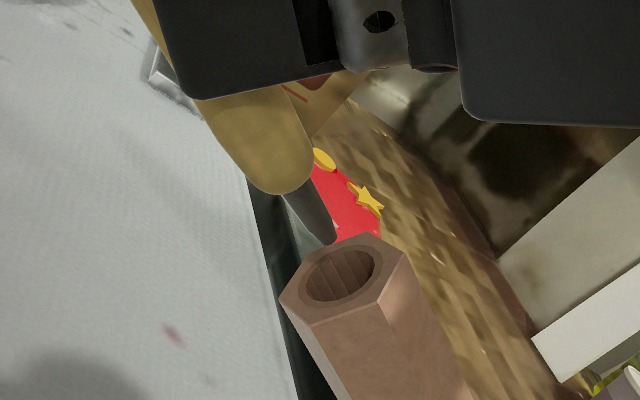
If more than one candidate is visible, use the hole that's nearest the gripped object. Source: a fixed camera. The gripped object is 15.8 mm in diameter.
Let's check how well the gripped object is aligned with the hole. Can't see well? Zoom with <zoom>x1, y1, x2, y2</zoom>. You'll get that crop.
<zoom>140, 30, 480, 370</zoom>
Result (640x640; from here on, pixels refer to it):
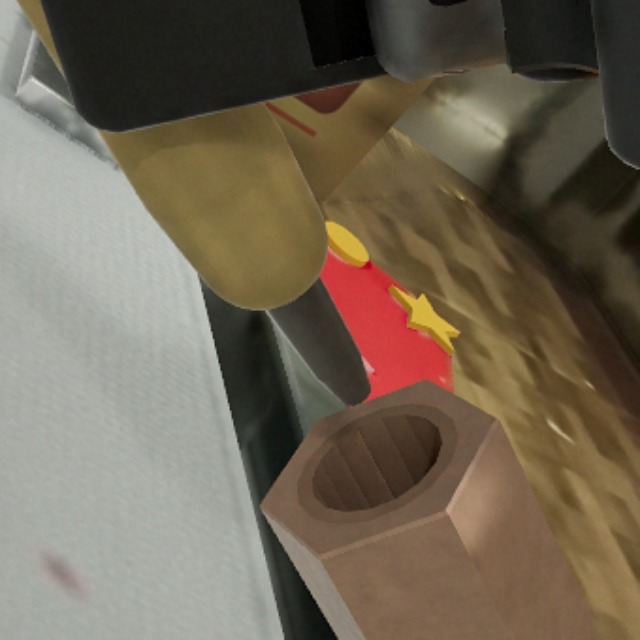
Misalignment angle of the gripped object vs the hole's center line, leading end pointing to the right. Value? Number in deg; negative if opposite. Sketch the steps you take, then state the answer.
Leading end at [358, 396]
30 mm back along its center line: [223, 184]
If it were straight, that would be at [242, 174]
The difference has a component of 21.0 px to the left
At about 9.79 px/mm, that's 21.0 / 9.79 = 2.1 mm
Its rear end leans asin(2.1 / 30) = 4° that way, so its leading end points to the right
Final answer: 4
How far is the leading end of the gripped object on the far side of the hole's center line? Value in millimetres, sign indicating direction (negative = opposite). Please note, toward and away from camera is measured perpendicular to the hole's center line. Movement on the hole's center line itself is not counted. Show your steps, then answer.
Leading end at [358, 396], hole at [376, 461]
Gap along the axis ≈ 11.4 mm
Pushed straight in, it lands at [397, 470]
Its miss has a component of 17.9 px nearer to the camera
Scale that way ≈ 4.88 px/mm
Offset = 17.9 / 4.88 = 3.7 mm
Final answer: -3.7
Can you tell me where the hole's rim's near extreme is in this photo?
[395, 499]
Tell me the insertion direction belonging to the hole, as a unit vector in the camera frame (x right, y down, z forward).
[0.40, 0.78, 0.48]
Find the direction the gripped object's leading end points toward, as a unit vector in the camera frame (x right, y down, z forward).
[0.47, 0.75, 0.47]
